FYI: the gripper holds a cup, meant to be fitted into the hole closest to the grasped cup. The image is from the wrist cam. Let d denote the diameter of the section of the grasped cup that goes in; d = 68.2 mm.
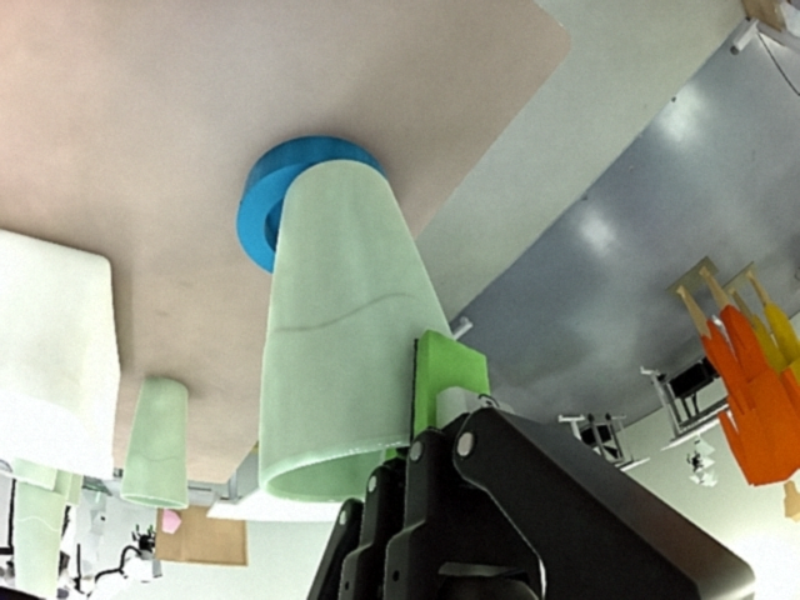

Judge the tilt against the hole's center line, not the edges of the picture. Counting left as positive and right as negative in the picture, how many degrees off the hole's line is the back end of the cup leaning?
-2.3°

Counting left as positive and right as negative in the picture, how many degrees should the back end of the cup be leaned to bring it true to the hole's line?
2.3°

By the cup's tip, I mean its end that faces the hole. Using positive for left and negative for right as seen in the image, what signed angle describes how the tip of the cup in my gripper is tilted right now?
2.3°

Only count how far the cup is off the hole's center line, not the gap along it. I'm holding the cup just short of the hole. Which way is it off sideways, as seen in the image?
Right.

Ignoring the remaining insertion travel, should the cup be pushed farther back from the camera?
Yes.

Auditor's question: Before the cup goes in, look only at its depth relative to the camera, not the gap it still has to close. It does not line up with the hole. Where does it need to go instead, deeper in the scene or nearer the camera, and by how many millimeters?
Deeper in the scene, 24.0 mm

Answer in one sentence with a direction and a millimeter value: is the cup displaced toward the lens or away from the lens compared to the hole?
It is displaced 24.0 mm toward the lens.

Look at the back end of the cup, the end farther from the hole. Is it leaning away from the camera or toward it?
Toward it
